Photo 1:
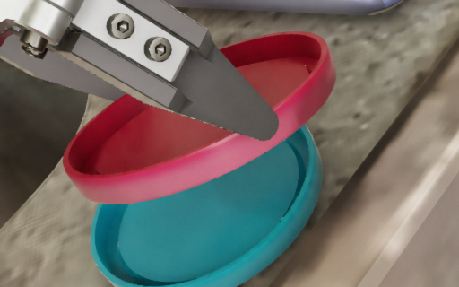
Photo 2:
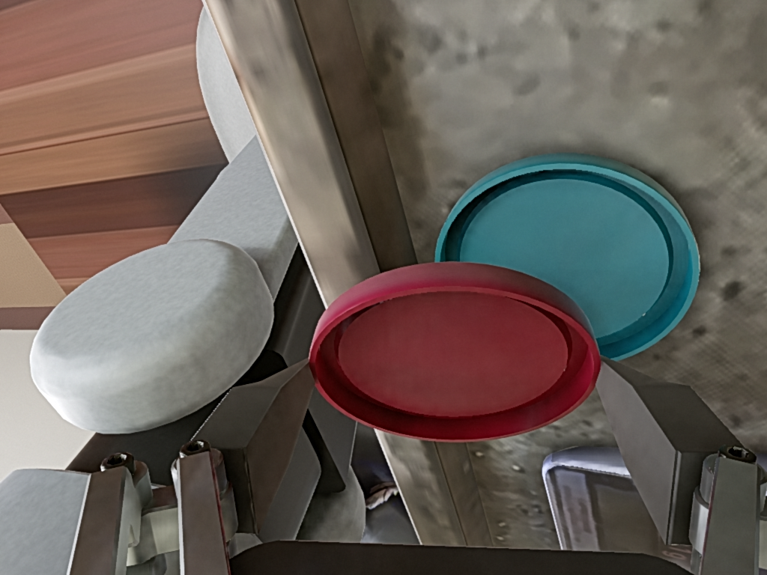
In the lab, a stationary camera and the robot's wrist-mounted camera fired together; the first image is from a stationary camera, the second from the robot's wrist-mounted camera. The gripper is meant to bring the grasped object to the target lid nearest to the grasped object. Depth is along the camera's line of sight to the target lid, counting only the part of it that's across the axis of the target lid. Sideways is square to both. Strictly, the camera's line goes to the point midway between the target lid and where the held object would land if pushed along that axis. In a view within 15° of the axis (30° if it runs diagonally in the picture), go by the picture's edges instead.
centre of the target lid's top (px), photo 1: (198, 190)

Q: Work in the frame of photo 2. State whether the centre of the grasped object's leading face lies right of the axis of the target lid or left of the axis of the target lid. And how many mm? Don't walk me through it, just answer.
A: left, 27.4 mm

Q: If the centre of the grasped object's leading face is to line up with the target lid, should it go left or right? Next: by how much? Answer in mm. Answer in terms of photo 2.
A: right, 27.4 mm
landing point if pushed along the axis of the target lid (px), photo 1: (258, 209)

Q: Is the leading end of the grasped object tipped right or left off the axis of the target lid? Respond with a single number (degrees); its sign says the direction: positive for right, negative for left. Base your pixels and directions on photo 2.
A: -13
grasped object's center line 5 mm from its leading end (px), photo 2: (450, 367)
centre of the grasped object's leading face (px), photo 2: (450, 353)
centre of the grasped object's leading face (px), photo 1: (205, 126)
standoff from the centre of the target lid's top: 36.0 mm
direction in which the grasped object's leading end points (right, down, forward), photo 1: [0.40, 0.85, 0.34]
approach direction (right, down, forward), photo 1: [0.44, 0.69, 0.57]

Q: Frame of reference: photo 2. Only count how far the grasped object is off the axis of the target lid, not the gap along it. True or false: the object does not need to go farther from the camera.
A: True

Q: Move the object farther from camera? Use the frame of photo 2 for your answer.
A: No
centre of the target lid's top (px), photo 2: (557, 278)
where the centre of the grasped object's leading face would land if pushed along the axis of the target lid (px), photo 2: (471, 280)
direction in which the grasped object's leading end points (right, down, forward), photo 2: [0.07, -0.76, 0.65]
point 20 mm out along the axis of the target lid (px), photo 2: (553, 318)

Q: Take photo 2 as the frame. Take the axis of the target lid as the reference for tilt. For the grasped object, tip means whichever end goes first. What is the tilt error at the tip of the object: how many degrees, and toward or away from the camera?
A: 10° toward the camera

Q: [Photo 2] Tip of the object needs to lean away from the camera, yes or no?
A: Yes

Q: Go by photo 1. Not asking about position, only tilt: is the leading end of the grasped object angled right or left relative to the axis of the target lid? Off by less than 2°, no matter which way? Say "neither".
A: left

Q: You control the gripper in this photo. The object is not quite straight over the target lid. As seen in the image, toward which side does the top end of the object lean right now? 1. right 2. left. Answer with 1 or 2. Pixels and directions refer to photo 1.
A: 1

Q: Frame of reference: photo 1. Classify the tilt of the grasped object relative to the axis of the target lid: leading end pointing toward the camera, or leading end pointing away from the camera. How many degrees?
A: toward, 14°

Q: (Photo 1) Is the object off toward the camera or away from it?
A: toward
